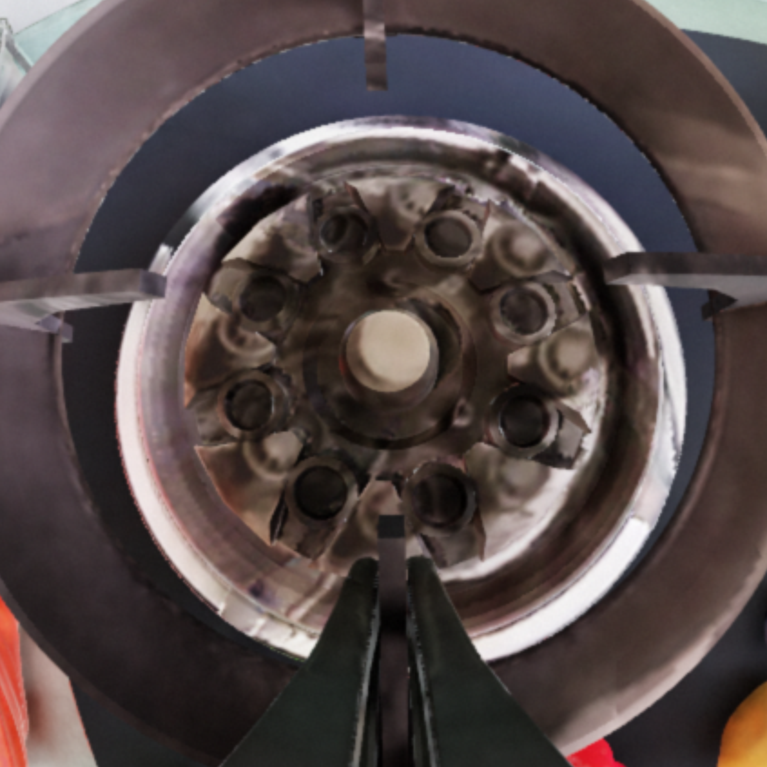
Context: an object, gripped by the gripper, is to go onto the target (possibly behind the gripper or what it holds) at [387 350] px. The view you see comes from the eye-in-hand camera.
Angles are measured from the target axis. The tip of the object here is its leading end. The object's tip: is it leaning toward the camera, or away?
away
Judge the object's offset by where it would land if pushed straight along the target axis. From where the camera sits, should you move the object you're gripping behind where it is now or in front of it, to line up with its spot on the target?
In front
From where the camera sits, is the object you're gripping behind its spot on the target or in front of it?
Behind
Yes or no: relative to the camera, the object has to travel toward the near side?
Yes
